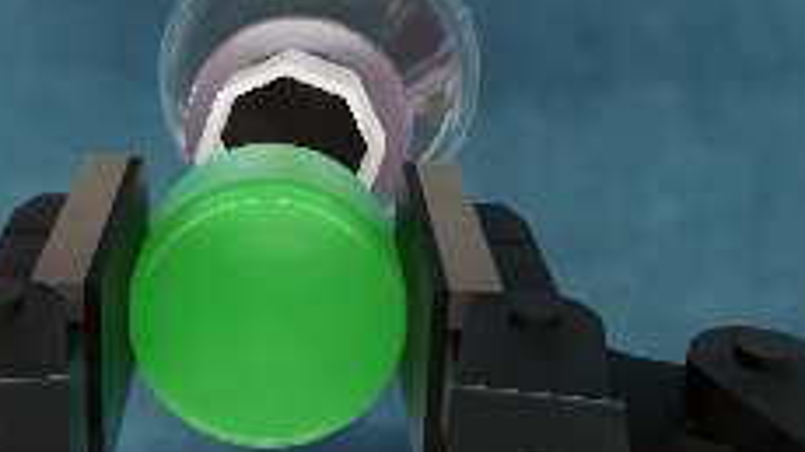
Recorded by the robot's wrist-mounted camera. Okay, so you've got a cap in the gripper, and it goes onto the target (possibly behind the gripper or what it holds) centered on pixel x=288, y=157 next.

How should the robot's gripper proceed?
Swing the cap's rear end 4° left, pivoting on its leading end. Move the cap 10.0 mm up in the image. Then slide it straight on.
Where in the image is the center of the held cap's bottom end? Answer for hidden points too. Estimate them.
x=271, y=266
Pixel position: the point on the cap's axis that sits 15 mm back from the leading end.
x=268, y=307
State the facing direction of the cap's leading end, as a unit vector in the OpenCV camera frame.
[0.01, -0.18, 0.98]
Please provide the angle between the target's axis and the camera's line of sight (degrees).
12°
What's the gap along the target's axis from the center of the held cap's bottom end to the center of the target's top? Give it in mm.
Can't tell exactly when looking along the axis: probably 2 to 20 mm. A side view would settle it.
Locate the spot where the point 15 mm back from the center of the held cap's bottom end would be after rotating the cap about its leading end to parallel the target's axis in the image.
x=259, y=304
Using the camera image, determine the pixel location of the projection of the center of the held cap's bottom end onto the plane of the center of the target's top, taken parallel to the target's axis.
x=282, y=230
